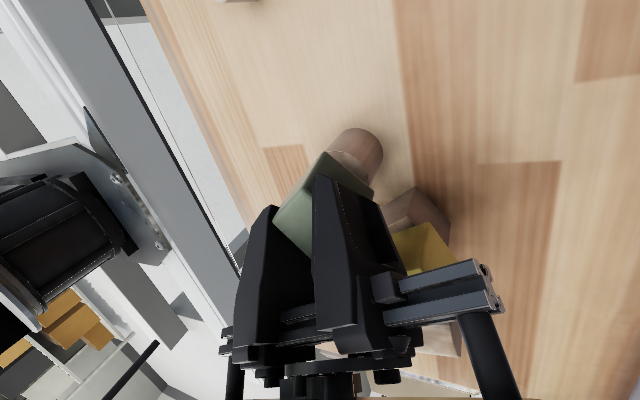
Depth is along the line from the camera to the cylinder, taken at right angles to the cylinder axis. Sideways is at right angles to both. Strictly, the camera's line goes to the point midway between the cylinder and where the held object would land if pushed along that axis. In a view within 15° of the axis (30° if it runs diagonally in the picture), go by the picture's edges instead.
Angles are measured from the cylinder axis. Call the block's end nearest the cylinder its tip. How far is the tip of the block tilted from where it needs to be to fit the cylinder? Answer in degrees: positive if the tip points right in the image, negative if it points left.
-8°
